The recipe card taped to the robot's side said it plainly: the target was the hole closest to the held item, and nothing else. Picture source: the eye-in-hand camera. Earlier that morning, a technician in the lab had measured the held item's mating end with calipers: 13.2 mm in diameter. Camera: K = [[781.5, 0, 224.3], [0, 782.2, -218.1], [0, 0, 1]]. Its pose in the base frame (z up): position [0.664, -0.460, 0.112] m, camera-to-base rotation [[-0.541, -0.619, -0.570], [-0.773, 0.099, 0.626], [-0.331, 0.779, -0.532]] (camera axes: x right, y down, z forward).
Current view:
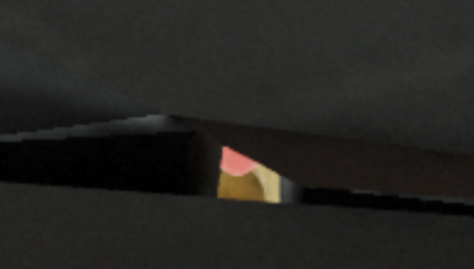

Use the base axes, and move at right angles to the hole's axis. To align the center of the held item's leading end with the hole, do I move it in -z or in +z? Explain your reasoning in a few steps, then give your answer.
Move right ≈ 1.7 mm, along [-0.56, -0.76, -0.33]
Move down in the image ≈ 5.2 mm, along [-0.20, -0.27, 0.94]
z: 1.7 × -0.33 + 5.2 × 0.94 = 4.3 mm
Final answer: +z
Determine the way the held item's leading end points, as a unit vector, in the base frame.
[-0.82, 0.50, 0.29]
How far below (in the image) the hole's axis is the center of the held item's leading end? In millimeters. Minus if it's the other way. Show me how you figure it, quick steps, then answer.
Leading end at (237, 153), hole at (239, 191)
Gap along the axis ≈ 30.8 mm
Pushed straight in, it lands at (233, 171)
Its miss has a component of 20.3 px up in the image
Scale that way ≈ 3.94 px/mm
Offset = 20.3 / 3.94 = 5.2 mm
Final answer: -5.2
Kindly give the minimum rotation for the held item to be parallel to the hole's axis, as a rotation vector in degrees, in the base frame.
[-10, -14, -4]
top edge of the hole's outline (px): (239, 160)
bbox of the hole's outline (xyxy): [211, 160, 267, 223]
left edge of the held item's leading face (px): (213, 152)
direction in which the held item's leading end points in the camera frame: [-0.04, 0.78, 0.62]
